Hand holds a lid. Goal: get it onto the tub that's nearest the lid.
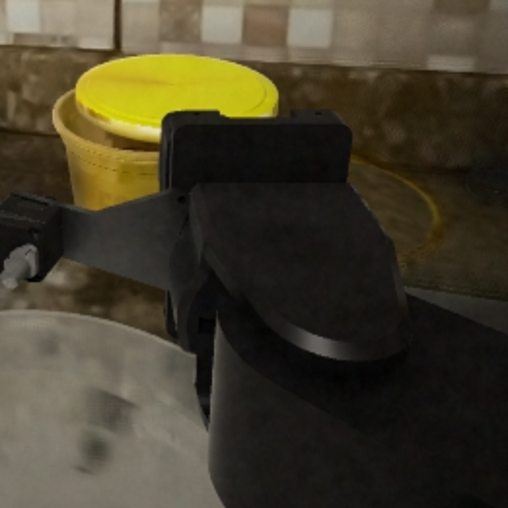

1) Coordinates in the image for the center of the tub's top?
(146, 109)
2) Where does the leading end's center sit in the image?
(173, 100)
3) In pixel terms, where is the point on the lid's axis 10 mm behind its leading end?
(173, 85)
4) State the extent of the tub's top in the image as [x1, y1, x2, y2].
[52, 74, 244, 154]
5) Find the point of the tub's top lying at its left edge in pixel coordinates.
(52, 107)
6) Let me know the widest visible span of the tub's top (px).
192
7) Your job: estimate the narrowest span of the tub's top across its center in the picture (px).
80
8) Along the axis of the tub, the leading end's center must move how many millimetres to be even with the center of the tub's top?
6 mm
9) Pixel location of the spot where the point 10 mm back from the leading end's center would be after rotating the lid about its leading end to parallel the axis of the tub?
(173, 85)
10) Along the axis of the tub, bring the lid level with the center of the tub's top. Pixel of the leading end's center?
(173, 109)
